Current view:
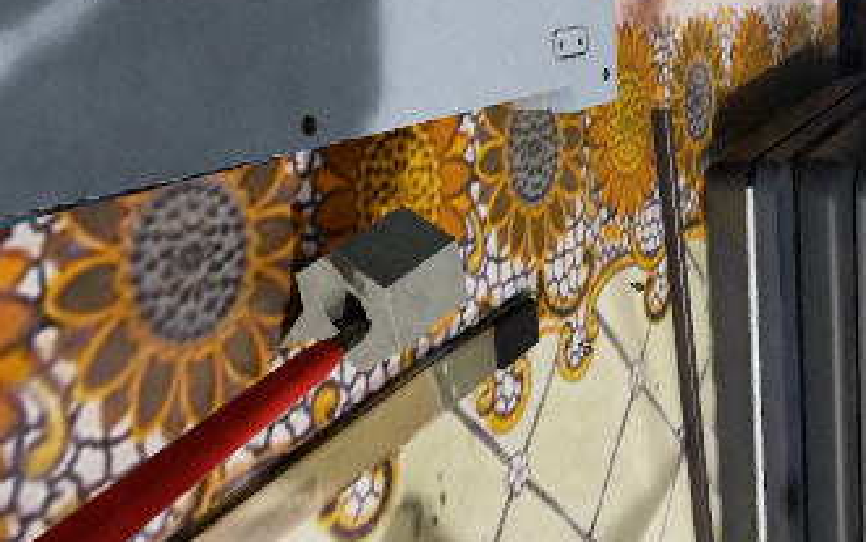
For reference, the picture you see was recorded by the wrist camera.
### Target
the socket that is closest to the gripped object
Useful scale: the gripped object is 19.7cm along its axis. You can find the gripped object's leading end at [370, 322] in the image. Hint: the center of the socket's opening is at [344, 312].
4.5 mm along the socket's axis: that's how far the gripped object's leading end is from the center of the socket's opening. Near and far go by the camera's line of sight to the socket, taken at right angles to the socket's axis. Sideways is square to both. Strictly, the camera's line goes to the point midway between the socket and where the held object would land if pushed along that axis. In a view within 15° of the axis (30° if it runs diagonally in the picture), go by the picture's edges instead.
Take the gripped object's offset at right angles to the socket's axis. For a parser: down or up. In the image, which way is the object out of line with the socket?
down

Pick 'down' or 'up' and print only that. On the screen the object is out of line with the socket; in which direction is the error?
down

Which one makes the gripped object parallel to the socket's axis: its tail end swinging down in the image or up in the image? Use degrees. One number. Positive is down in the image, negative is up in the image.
+1

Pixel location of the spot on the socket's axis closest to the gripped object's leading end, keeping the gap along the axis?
[331, 321]

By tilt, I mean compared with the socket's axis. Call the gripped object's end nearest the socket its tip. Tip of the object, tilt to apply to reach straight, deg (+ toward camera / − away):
10°

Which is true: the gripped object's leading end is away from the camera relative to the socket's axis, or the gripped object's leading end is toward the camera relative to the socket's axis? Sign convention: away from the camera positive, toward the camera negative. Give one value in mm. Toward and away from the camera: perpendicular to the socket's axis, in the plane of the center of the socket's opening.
-10

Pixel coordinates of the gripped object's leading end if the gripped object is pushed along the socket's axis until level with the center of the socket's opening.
[383, 312]

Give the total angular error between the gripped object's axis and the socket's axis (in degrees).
10
